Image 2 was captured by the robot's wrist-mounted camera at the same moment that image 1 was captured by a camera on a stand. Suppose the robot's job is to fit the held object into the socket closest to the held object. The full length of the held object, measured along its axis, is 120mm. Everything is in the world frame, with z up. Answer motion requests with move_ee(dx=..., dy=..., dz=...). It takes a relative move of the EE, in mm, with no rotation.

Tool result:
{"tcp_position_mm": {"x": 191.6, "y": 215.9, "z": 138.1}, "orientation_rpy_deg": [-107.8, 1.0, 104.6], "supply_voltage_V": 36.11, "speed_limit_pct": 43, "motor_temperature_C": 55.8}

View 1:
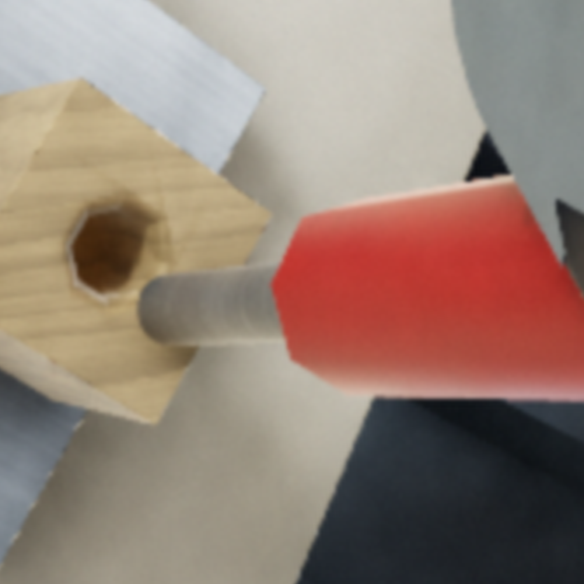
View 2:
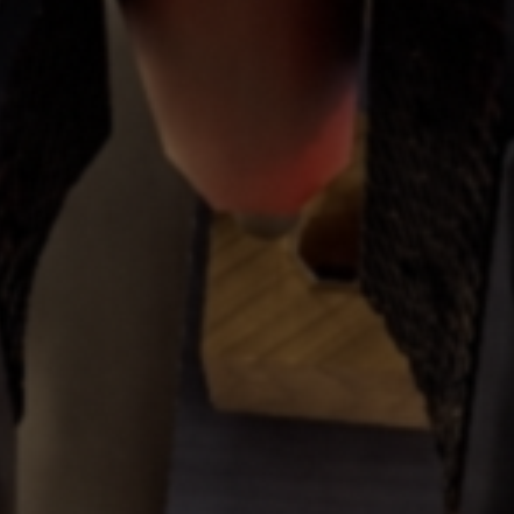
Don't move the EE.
move_ee(dx=0.0, dy=0.0, dz=0.0)
